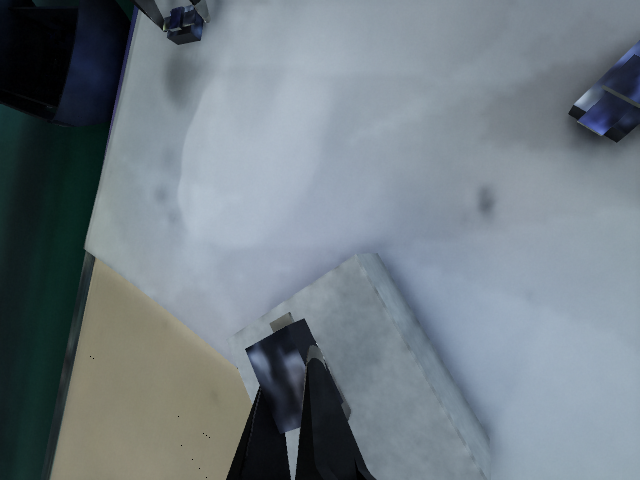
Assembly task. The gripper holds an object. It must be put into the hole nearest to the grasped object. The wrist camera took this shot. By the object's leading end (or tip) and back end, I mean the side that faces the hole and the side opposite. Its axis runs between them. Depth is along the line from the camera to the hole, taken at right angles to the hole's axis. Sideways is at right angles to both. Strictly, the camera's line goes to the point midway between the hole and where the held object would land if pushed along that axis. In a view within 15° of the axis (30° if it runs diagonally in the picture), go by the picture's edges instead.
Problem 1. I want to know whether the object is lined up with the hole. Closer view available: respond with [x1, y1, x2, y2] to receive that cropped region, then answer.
[230, 140, 570, 480]
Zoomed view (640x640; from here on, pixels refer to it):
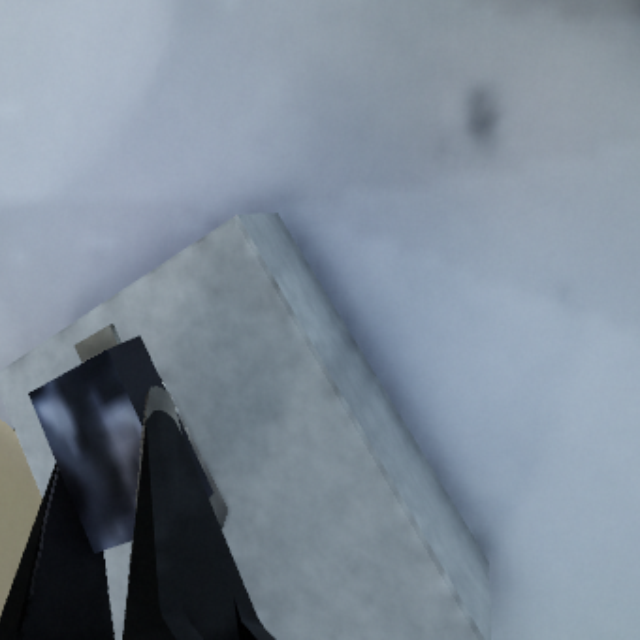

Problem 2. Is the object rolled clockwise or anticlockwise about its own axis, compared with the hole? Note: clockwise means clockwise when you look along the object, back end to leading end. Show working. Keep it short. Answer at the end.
Across its leading end, its midline runs from (131, 391) to (159, 453)
Matched to the hole, that would run from (130, 392) to (160, 453)
So it's rolled about 2° clockwise
Final answer: Clockwise

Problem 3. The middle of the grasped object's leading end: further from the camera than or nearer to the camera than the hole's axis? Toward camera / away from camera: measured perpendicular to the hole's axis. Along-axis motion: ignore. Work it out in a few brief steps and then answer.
Leading end at (145, 422), hole at (164, 466)
Gap along the axis ≈ 30.8 mm
Pushed straight in, it lands at (217, 374)
Its miss has a component of 94.8 px nearer to the camera
Scale that way ≈ 3.84 px/mm
Offset = 94.8 / 3.84 = 24.7 mm
Final answer: Nearer

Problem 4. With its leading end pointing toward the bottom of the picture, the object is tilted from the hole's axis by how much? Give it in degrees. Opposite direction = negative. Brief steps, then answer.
Leading end at (145, 422)
10 mm back along its center line: (110, 446)
If it were straight, that would be at (112, 444)
The difference has a component of 0.4 px toward the bottom of the picture
At about 6.74 px/mm, that's 0.4 / 6.74 = 0.1 mm
Its back end leans asin(0.1 / 10) = 1° that way, so its leading end points toward the top of the picture
Final answer: -1

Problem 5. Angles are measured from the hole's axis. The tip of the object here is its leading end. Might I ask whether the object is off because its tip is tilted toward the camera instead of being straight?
Yes

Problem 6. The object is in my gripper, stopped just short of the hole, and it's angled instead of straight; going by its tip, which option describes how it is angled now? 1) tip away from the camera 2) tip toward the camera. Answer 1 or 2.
2
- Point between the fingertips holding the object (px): (116, 410)
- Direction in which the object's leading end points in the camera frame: [0.51, -0.02, 0.86]
